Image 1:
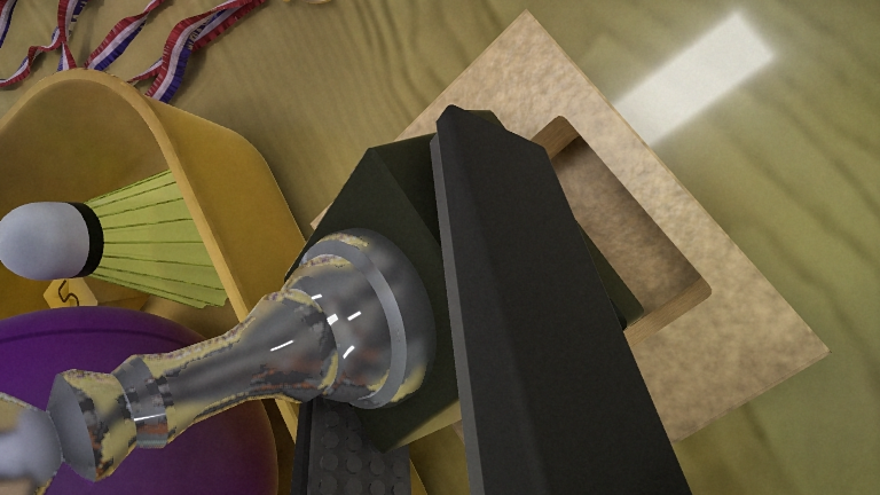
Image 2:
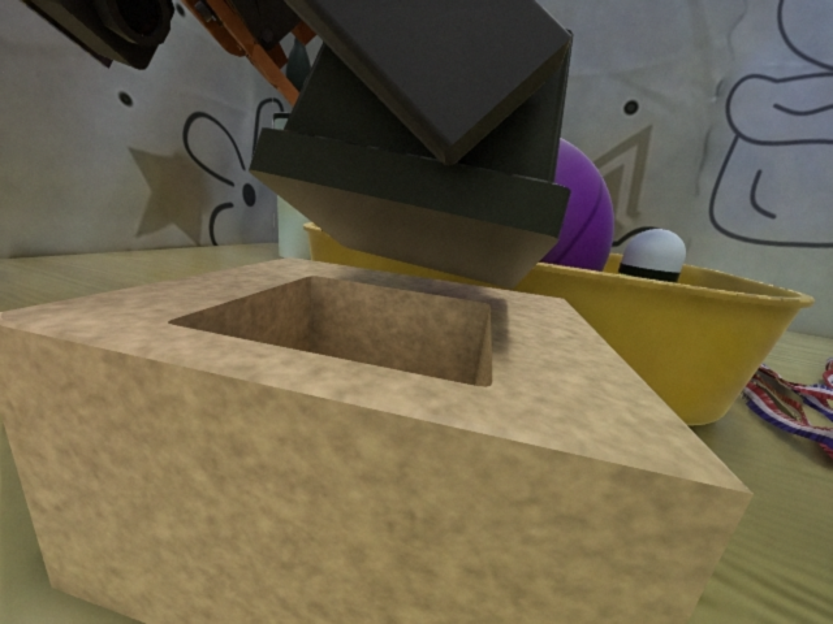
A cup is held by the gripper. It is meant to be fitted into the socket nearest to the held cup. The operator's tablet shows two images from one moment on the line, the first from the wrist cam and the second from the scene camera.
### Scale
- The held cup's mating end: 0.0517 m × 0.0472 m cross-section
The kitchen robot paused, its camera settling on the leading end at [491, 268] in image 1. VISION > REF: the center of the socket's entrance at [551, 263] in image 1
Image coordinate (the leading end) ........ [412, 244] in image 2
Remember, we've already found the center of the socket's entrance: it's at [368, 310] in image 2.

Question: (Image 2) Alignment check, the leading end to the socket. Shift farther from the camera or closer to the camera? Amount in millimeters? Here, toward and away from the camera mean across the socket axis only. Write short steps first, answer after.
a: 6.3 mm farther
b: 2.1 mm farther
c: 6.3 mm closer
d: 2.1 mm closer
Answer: Leading end at [412, 244], socket at [368, 310]
Gap along the axis ≈ 14.5 mm
Pushed straight in, it lands at [406, 306]
Its miss has a component of 8.0 px farther from the camera
Scale that way ≈ 1.27 px/mm
Offset = 8.0 / 1.27 = 6.3 mm
Answer: c
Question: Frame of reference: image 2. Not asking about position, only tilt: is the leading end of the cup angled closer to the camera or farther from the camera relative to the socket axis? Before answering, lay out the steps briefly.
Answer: If it were straight, the cup would be seen about 85° from end-on
It's seen about 104° from end-on
Its tail end leans 104 - 85 = 19° farther from the camera, so its leading end points closer to the camera
Answer: closer
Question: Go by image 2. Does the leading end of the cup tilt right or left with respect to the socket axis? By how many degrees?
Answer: 11° left
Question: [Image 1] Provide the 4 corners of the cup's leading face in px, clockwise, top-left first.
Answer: [488, 105], [648, 313], [494, 412], [383, 238]
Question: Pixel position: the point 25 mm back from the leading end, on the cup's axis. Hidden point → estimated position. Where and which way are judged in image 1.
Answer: [412, 298]
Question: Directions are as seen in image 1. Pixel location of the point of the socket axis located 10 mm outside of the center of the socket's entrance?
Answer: [542, 267]
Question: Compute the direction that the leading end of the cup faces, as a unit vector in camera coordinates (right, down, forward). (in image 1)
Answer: [0.66, -0.19, 0.73]
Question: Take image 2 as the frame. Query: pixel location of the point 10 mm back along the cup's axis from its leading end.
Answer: [424, 202]
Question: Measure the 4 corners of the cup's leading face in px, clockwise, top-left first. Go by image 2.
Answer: [243, 168], [561, 238], [512, 289], [344, 247]
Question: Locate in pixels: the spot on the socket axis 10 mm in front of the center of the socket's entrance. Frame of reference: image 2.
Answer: [371, 264]
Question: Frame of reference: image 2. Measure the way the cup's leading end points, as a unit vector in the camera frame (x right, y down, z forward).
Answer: [-0.27, 0.96, -0.05]
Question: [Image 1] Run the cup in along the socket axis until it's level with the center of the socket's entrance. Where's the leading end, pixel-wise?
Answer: [508, 263]
